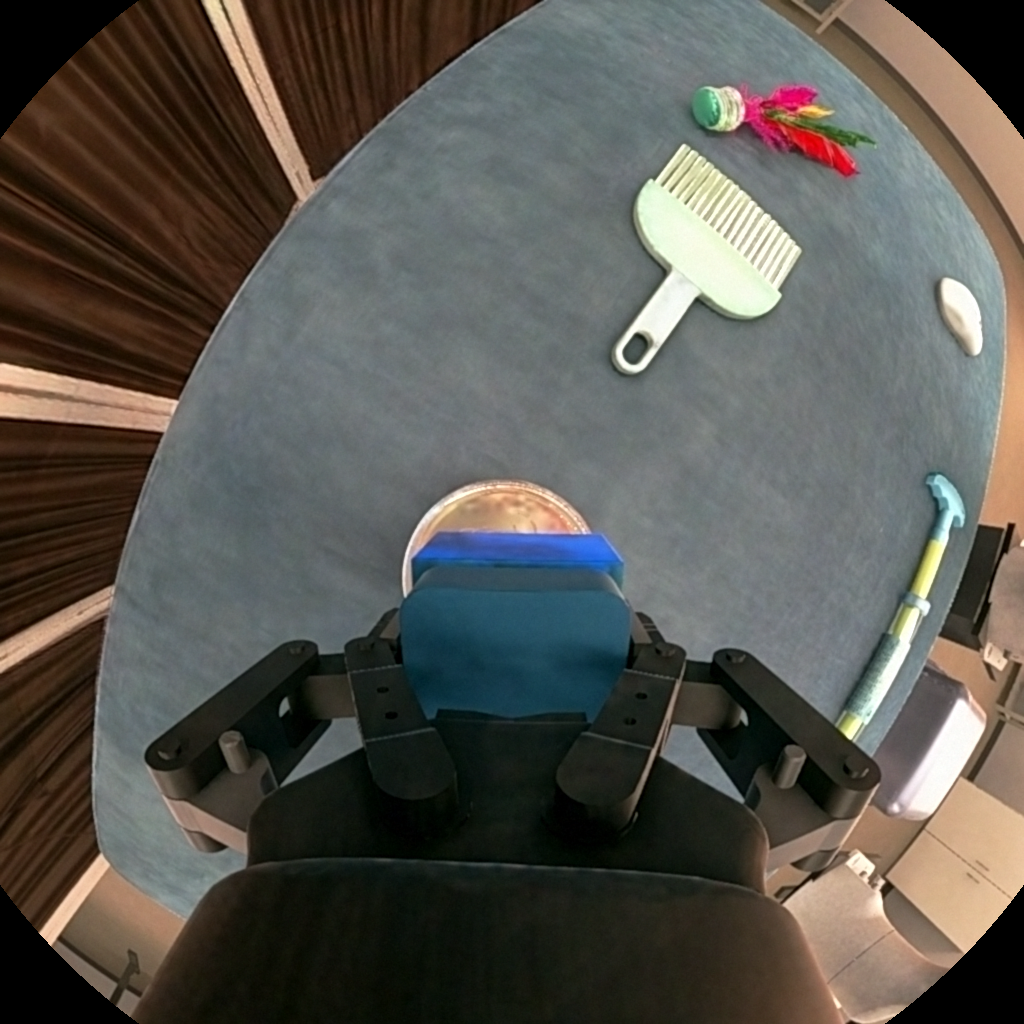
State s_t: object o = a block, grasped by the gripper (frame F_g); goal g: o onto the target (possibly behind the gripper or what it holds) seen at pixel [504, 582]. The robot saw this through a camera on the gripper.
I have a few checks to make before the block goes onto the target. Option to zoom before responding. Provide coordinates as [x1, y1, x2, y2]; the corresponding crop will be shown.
[320, 400, 680, 760]
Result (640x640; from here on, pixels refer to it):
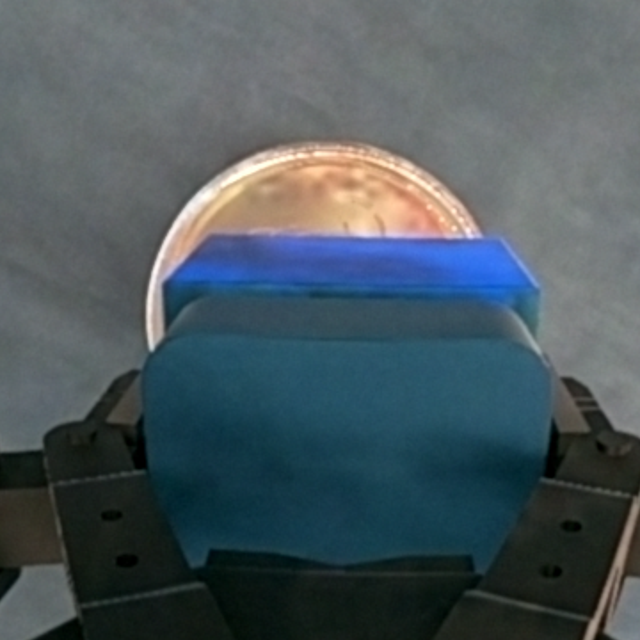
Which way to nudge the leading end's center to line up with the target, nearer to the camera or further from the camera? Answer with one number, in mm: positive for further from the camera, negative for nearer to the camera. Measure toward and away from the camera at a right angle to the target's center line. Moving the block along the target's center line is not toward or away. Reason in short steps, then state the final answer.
Leading end at (352, 376), target at (327, 324)
Gap along the axis ≈ 12.2 mm
Pushed straight on, it lands at (346, 359)
Its miss has a component of 40.0 px further from the camera
Scale that way ≈ 4.14 px/mm
Offset = 40.0 / 4.14 = 9.7 mm
=> -9.7
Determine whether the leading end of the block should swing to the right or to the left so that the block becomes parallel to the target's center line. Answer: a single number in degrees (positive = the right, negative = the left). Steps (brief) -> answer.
Leading end at (352, 376)
50 mm back along its center line: (345, 496)
If it were straight, that would be at (391, 477)
The difference has a component of 49.5 px to the left
At about 6.4 px/mm, that's 49.5 / 6.4 = 7.7 mm
Its rear end leans asin(7.7 / 50) = 9° that way, so its leading end points to the right
=> -9
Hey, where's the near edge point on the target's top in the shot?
(266, 152)
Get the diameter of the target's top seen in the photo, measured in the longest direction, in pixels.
355 px
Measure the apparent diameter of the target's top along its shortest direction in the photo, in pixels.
339 px
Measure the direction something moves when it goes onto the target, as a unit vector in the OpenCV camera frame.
[-0.11, -0.10, 0.99]
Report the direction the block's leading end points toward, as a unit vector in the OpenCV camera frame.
[0.04, -0.16, 0.99]
